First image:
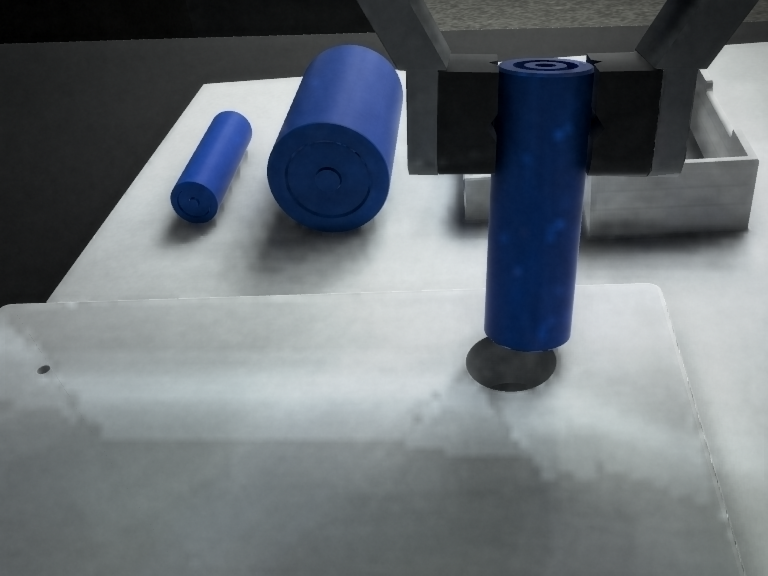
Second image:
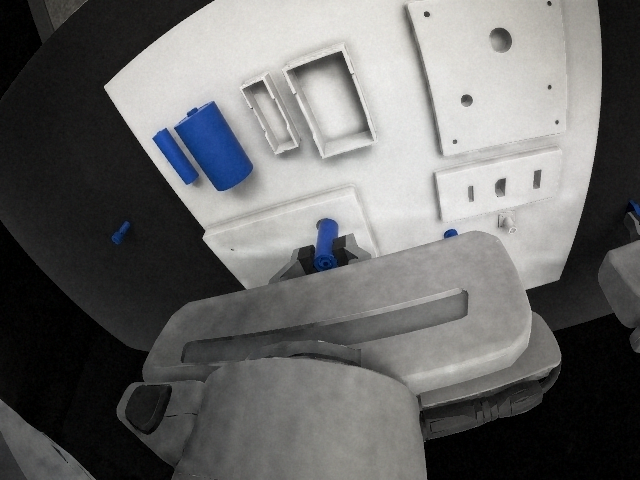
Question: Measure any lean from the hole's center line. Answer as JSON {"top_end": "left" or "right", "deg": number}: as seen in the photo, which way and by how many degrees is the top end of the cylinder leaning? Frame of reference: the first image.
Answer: {"top_end": "right", "deg": 4}

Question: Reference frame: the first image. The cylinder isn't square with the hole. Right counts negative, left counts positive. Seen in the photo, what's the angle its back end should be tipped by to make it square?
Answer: 4°

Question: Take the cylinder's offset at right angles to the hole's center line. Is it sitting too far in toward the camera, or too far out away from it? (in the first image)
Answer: Too far out away from it

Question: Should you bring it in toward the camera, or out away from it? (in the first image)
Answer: In toward the camera

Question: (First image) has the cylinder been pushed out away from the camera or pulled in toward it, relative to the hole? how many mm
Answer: pushed out away from the camera, 2.4 mm

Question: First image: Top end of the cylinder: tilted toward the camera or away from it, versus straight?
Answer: Away

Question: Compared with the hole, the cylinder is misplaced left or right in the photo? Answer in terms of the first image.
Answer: Right

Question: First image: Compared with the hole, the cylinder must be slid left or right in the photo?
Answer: Left
